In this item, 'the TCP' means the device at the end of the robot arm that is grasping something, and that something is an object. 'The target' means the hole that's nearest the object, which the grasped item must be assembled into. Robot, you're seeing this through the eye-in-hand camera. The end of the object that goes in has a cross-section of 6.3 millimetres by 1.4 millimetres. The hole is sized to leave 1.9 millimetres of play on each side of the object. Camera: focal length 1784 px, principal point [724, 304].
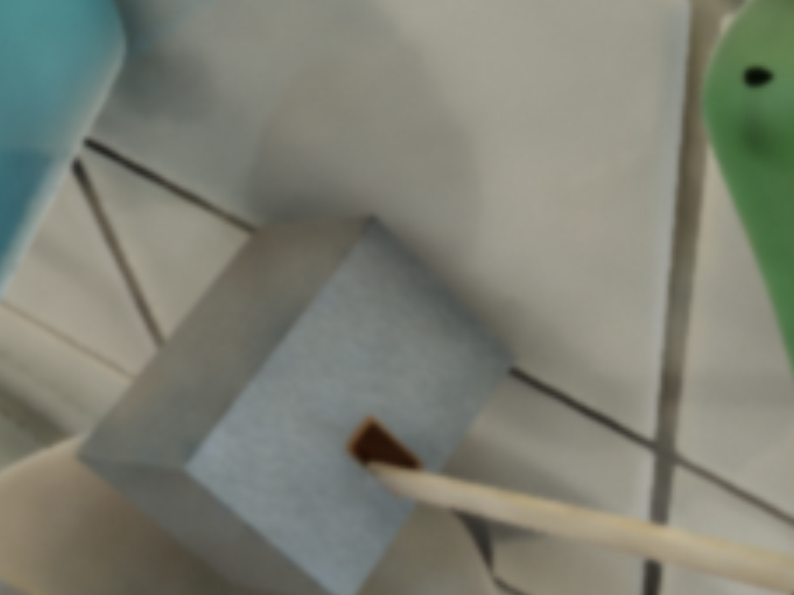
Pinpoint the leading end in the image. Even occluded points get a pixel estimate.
[384, 477]

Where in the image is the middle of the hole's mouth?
[385, 457]

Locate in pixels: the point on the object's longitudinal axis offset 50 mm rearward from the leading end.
[543, 516]

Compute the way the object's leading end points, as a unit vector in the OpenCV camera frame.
[-0.53, -0.01, 0.85]

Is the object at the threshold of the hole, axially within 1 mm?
yes

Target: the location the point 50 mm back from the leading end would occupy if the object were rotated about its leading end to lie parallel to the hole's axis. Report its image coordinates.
[602, 503]

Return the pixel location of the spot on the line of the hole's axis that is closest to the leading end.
[386, 457]

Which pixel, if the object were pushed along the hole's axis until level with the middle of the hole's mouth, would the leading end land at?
[382, 477]

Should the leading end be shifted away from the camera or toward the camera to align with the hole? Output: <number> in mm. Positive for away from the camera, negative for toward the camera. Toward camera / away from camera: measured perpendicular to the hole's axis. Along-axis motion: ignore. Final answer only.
0.0

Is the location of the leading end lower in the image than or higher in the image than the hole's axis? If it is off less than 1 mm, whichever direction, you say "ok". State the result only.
lower

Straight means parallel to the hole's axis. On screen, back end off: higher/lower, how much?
Lower, 3°

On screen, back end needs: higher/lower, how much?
Higher, 3°

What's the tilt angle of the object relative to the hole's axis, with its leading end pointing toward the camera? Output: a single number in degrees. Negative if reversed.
-9

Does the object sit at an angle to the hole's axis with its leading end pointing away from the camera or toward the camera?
away

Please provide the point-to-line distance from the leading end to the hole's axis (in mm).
2.9 mm
